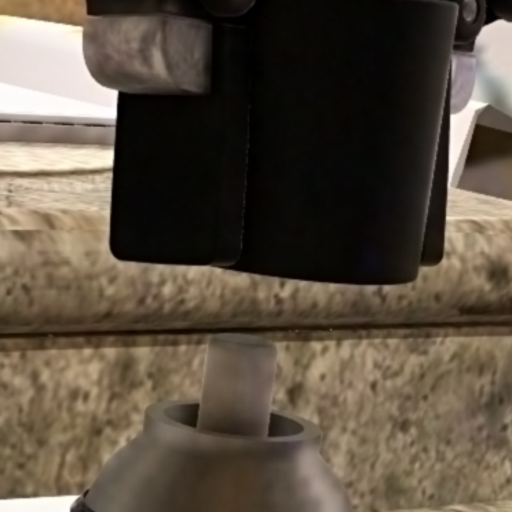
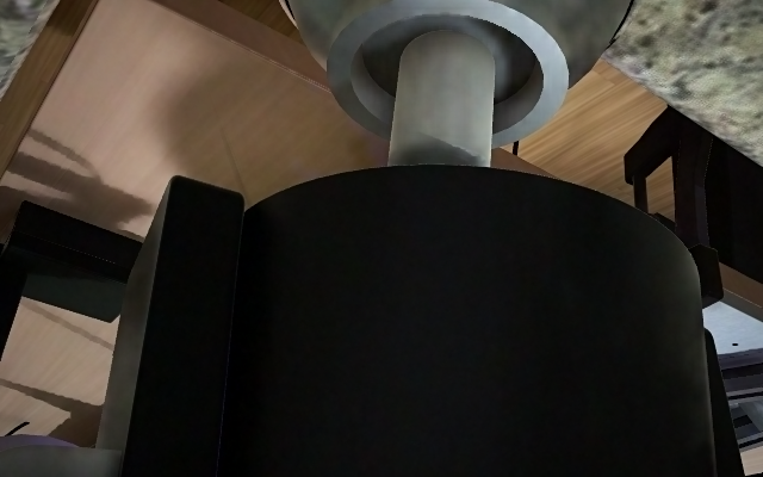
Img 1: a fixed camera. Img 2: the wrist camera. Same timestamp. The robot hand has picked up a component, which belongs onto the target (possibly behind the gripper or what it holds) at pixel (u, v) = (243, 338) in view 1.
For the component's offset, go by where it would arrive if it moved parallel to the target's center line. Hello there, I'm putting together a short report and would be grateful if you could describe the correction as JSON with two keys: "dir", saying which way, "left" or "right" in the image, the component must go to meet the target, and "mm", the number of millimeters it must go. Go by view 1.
{"dir": "left", "mm": 1.9}
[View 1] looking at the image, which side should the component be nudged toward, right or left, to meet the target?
left
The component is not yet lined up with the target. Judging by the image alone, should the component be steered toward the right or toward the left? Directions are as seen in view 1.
Toward the left
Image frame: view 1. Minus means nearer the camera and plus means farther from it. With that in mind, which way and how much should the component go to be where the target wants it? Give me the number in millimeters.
-2.3 mm
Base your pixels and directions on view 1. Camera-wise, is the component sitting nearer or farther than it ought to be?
farther
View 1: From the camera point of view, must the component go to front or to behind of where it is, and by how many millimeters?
To front, 2.3 mm
